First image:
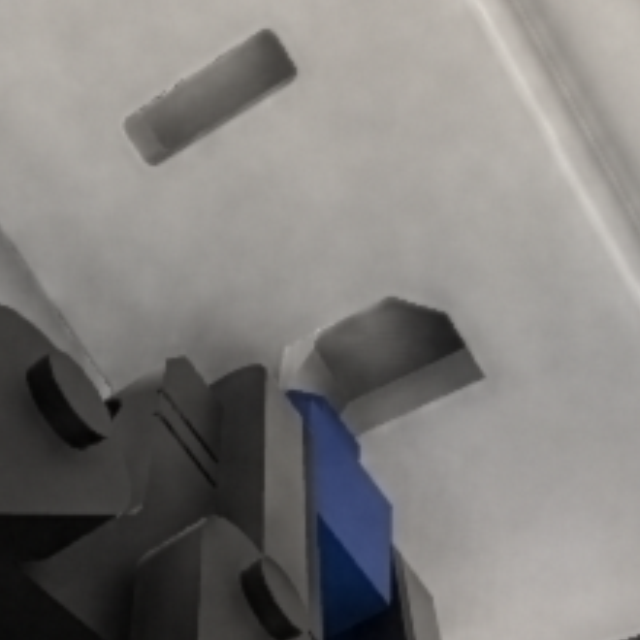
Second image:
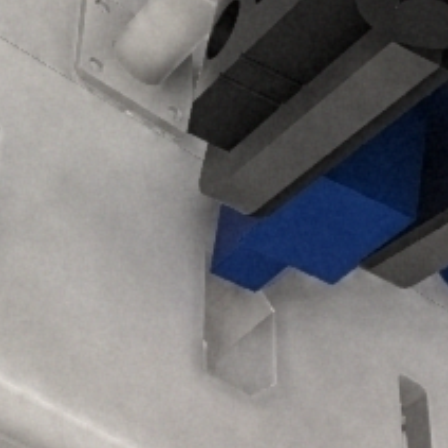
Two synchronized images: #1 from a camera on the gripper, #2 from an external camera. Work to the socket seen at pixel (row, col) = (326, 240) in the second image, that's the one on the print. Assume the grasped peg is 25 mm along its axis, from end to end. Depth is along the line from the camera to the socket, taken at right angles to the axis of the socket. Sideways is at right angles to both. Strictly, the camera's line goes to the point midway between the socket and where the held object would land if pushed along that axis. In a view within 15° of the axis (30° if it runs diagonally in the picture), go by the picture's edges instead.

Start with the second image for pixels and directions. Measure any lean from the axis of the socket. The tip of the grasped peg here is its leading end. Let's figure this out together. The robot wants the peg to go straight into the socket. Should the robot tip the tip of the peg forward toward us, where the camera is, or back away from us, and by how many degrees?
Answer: Forward toward us, 16 degrees.
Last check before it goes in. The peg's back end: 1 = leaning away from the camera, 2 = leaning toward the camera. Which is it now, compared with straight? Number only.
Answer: 2
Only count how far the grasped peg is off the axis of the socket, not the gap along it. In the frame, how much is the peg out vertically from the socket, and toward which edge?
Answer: 7.9 mm, toward the top edge
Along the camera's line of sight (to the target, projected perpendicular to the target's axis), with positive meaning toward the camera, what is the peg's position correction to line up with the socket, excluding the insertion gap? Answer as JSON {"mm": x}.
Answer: {"mm": 9.0}
